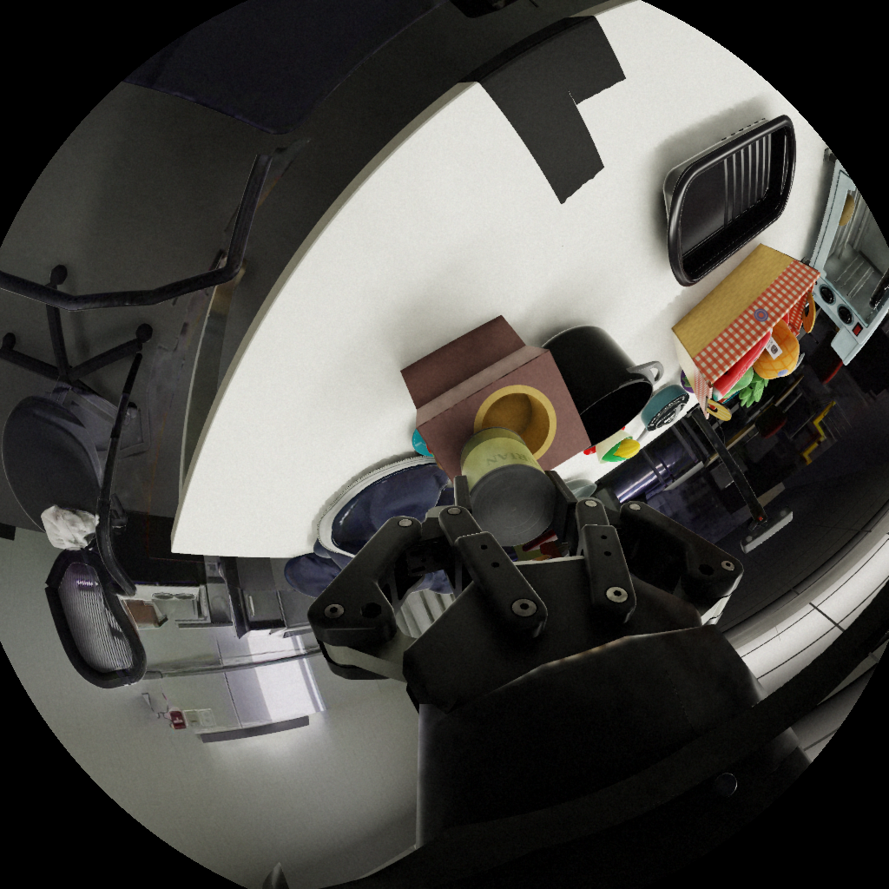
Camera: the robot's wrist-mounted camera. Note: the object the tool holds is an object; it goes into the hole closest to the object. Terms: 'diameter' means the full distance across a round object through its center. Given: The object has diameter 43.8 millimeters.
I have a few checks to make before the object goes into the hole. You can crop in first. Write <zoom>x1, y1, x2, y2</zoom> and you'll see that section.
<zoom>340, 370, 570, 600</zoom>
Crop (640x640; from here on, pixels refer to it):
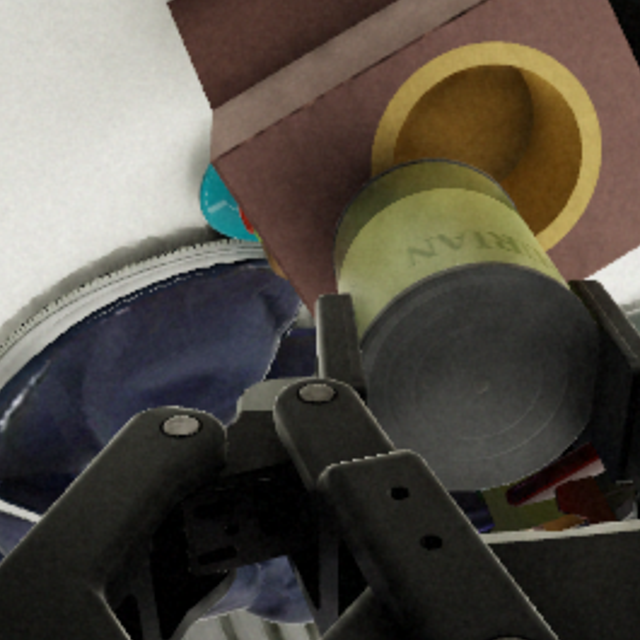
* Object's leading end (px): x=428, y=250
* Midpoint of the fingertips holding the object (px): x=457, y=328
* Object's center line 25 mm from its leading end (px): x=446, y=296
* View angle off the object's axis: 24°
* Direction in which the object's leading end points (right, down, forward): [-0.01, -0.33, 0.94]
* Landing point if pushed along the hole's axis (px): x=423, y=242
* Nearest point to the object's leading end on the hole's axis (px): x=495, y=167
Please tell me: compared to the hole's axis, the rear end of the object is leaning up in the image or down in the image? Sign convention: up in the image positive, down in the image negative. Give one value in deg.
0
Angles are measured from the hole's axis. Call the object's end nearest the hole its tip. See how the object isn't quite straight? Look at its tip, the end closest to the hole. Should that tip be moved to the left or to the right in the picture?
Left
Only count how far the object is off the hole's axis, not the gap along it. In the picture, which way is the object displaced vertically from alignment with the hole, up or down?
Down
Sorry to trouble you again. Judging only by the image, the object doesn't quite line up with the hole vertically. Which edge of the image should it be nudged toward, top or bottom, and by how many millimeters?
Top, 19 mm
